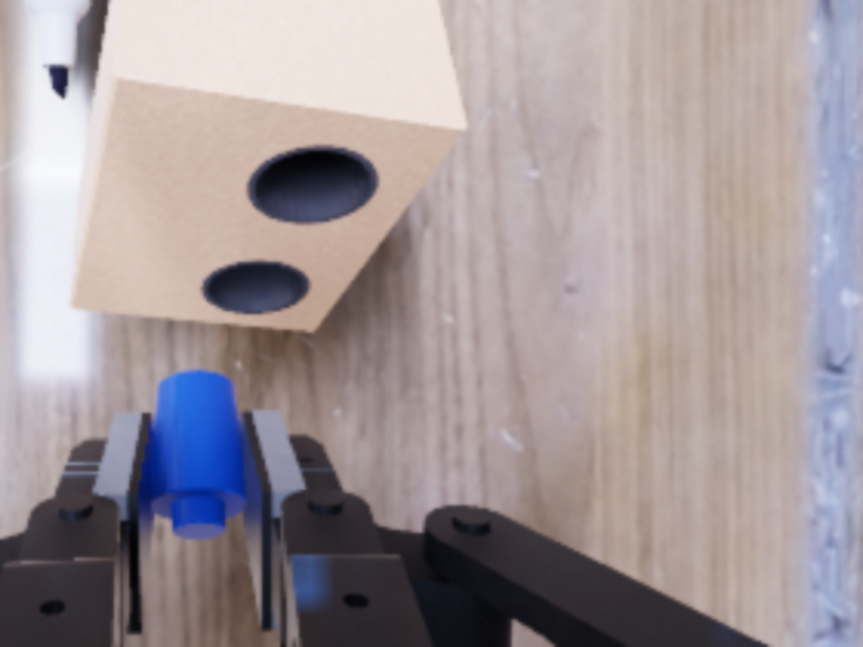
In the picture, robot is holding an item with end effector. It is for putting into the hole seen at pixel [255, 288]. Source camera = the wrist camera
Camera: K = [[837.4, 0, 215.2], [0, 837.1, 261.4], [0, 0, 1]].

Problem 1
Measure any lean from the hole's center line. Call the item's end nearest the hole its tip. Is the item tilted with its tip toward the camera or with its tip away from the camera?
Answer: It's tilted 4° with its tip away from the camera.
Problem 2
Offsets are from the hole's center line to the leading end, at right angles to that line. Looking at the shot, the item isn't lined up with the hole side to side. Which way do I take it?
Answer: Right
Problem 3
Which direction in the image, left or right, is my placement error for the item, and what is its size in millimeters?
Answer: Left, 13 mm
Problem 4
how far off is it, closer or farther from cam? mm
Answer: closer, 7 mm
